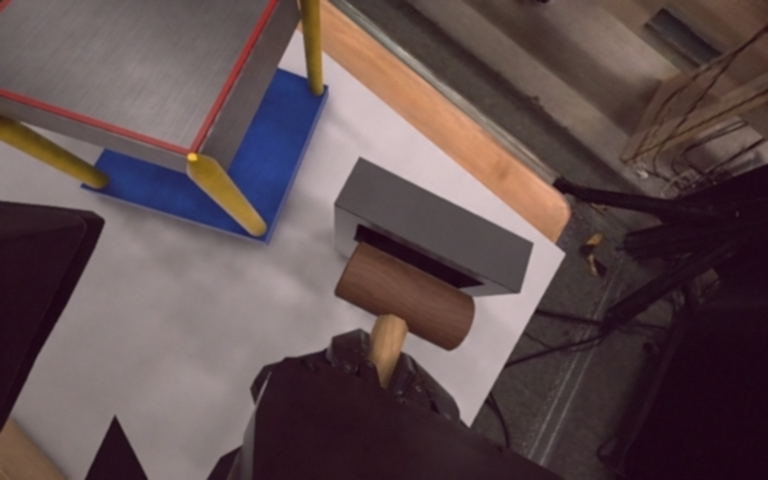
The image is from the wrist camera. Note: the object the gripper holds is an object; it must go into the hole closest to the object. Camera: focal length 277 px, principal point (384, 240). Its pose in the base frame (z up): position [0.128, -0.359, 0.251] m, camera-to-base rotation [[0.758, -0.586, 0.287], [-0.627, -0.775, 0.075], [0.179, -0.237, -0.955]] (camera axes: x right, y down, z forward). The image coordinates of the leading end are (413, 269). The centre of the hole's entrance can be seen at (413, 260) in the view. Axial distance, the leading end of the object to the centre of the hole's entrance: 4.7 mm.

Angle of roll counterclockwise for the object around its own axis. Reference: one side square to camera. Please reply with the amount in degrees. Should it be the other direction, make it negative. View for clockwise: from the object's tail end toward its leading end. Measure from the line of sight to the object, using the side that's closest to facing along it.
-10.1
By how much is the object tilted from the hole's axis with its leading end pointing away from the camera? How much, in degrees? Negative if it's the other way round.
+9.6
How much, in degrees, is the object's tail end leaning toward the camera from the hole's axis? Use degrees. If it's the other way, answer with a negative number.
+9.6
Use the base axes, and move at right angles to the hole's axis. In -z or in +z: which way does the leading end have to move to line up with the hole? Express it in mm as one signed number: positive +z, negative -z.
+3.5
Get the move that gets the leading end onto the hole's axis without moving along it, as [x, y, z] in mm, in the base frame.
[-1.5, 3.0, 3.5]
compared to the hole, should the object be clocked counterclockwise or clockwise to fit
clockwise
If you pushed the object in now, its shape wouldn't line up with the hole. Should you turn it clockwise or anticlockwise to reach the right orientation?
Turn it clockwise.
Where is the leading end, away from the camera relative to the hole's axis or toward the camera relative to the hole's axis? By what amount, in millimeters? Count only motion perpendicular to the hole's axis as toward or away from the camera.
Unclear from this view: probably between 3.0 mm toward and 7.0 mm away. A closer look or another angle would help.
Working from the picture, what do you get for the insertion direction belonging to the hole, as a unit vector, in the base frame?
[0.89, 0.45, 0.00]
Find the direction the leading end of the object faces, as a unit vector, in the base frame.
[0.90, 0.41, -0.16]
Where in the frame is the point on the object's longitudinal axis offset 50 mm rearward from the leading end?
(382, 347)
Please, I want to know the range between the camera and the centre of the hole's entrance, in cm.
17.4 cm
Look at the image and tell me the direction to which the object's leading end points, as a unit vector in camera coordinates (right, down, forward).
[0.39, -0.81, 0.44]
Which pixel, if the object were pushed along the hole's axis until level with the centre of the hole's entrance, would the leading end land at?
(416, 263)
